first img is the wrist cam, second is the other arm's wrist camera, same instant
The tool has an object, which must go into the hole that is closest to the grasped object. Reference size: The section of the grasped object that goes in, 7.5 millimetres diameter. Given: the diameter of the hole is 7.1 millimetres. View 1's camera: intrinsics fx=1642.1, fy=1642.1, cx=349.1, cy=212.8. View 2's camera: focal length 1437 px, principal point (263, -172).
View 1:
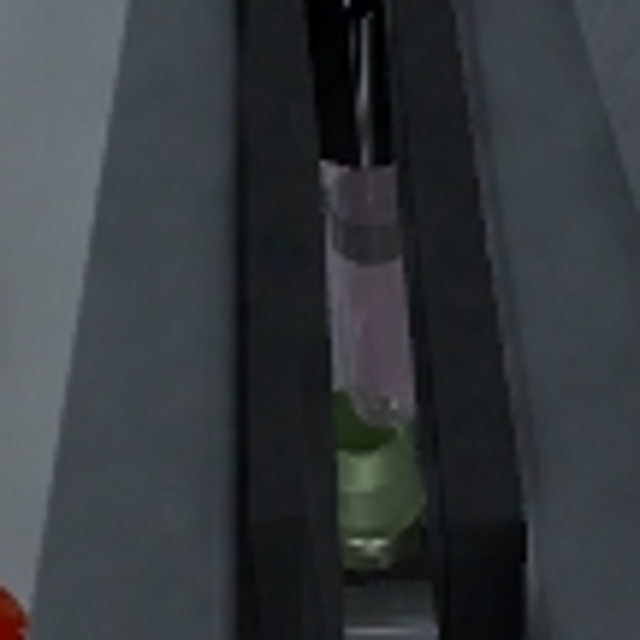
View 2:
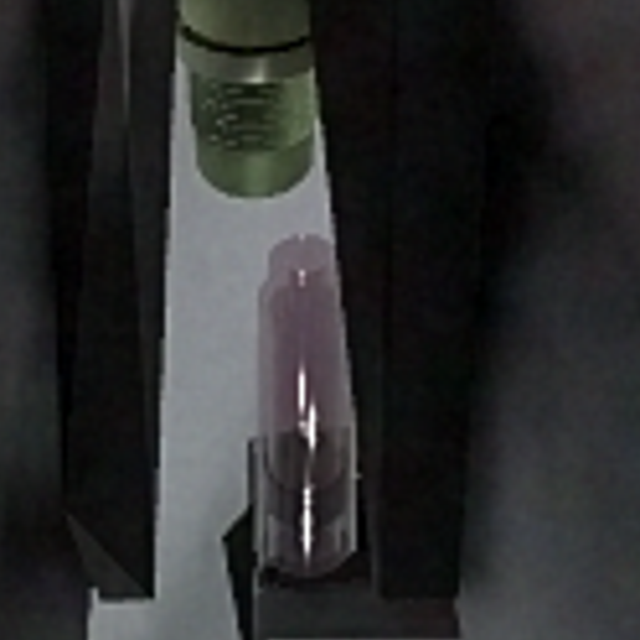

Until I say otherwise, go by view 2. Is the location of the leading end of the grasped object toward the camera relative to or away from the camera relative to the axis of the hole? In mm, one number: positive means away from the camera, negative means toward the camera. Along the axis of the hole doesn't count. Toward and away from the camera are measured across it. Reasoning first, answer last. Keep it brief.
View 2: leading end at (305, 260), hole at (255, 163)
View 1: leading end at (387, 400), hole at (358, 418)
Let g be the gap along the axis, d the offset away from view 2's camera, and s the offset to the right in view 2
s ≈ 3.6 mm
In view 2 it looks 6.8 mm out along the axis: 0.8 g - 0.6 d + 0.01 s = 6.8
In view 1 it looks 2.4 mm across the axis (right is positive): -1.0 d + 0.02 s = 2.4
Solving: g = 6.7 mm, d = -2.3 mm
=> -2.3

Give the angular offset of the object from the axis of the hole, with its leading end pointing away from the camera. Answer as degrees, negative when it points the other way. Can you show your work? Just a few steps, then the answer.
Leading end at (305, 260)
20 mm back along its center line: (305, 465)
If it were straight, that would be at (306, 466)
The difference has a component of 1.5 px away from the camera
At about 10.53 px/mm, that's 1.5 / 10.53 = 0.1 mm
Its tail end leans asin(0.1 / 20) = 0° that way
=> 0
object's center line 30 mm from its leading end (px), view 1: (365, 124)
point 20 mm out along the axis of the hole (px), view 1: (344, 258)
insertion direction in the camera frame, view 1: [0.06, 0.69, 0.72]
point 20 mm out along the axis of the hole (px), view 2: (259, 377)
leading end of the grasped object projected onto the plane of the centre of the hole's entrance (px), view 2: (305, 184)
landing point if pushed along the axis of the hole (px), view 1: (391, 449)

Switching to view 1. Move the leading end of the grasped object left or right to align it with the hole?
left

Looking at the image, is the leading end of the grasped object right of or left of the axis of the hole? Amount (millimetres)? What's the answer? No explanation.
right, 2.5 mm
